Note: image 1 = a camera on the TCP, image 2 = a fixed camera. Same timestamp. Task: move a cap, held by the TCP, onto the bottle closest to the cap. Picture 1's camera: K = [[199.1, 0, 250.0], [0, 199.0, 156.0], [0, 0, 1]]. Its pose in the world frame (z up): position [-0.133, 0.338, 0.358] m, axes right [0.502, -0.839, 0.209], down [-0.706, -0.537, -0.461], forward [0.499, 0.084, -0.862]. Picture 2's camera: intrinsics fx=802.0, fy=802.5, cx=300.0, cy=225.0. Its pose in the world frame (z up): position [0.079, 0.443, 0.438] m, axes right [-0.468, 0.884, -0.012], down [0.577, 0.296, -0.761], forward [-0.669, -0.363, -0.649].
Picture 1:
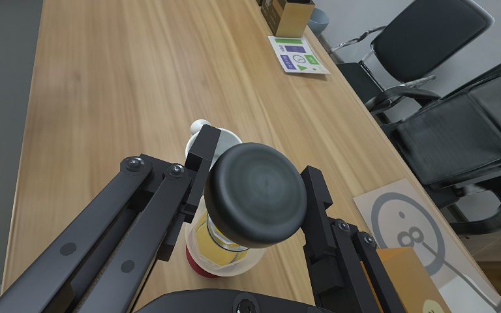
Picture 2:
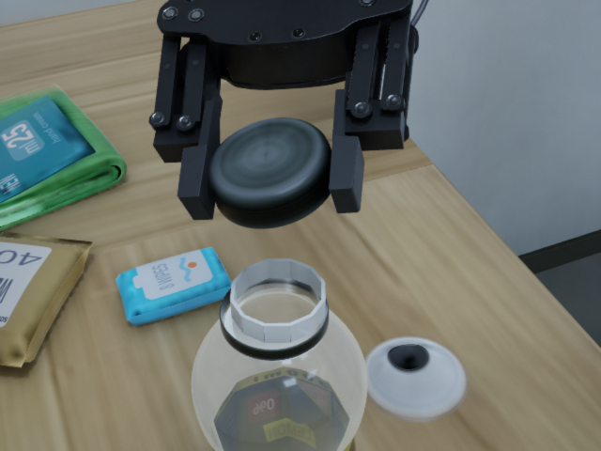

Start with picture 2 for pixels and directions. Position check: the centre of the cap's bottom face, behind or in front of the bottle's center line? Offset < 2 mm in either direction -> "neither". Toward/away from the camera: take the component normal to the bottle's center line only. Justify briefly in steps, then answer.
Picture 2: leading end at (275, 183), bottle at (277, 290)
Picture 1: leading end at (252, 195), bottle at (237, 213)
Let g be the gap along the axis, d the offset away from picture 2's camera, and s the offset to the right in picture 2
s ≈ 0.9 mm
In picture 2 it looks 35.4 mm out along the axis: 0.71 g + 0.71 d = 35.4
In picture 1 it looks 9.4 mm out along the axis: 0.25 g - 0.8 d - 0.54 s = 9.4
Solving: g = 47.4 mm, d = 2.5 mm
Final answer: Behind

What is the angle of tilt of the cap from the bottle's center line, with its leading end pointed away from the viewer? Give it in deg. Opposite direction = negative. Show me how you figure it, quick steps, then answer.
Leading end at (275, 183)
10 mm back along its center line: (268, 161)
If it were straight, that would be at (274, 158)
The difference has a component of 1.6 px toward the viewer
At about 1.82 px/mm, that's 1.6 / 1.82 = 0.9 mm
Its back end leans asin(0.9 / 10) = 5° that way, so its leading end points away from the viewer
Final answer: 5

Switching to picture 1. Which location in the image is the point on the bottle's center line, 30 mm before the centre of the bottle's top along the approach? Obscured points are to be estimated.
(246, 200)

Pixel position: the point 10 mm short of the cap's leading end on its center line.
(263, 186)

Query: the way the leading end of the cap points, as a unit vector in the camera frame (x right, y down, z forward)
[-0.42, 0.51, 0.75]

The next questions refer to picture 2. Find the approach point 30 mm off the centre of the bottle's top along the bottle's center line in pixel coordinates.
(275, 228)

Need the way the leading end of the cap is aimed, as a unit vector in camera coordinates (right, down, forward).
[0.23, 0.67, 0.71]

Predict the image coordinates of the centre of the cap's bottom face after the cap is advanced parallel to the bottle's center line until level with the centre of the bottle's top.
(279, 285)

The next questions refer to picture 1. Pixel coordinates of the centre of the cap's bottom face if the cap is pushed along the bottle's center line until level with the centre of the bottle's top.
(235, 217)

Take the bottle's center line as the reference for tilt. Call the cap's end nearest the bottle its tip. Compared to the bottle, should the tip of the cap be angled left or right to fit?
Right.

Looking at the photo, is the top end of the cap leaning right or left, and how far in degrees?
Right, 13°
